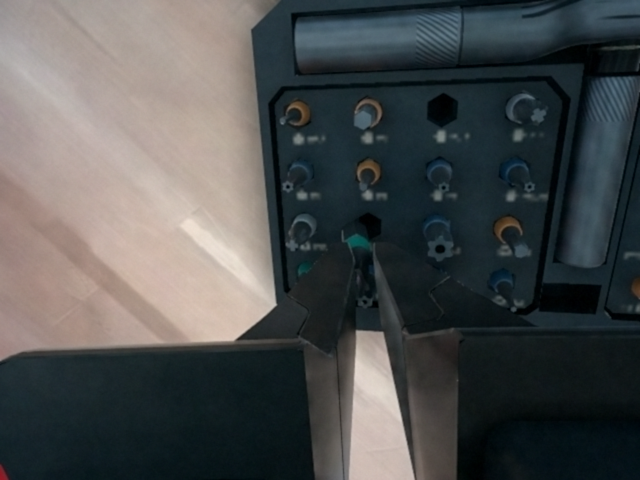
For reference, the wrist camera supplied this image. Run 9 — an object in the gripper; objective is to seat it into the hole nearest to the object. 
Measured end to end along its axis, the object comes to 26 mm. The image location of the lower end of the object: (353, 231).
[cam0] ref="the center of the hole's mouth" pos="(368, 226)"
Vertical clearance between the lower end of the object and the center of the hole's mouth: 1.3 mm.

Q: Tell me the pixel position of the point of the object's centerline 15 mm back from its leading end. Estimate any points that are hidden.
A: (358, 257)
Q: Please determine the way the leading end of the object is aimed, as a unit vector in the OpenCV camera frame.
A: [-0.01, -0.43, 0.90]
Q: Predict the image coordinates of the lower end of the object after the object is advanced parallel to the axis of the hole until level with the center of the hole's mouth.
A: (354, 229)
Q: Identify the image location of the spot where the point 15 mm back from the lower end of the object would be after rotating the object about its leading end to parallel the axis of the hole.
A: (346, 253)
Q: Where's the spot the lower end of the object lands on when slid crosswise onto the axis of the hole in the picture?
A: (367, 228)
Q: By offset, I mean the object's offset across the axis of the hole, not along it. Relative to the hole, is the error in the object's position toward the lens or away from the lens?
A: Away from the lens
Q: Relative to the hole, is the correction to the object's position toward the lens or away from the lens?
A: Toward the lens
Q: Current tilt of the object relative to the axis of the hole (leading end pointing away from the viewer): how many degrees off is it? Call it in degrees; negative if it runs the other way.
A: -1
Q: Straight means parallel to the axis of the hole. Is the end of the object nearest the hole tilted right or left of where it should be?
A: left
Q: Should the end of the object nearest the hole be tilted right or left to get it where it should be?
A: right
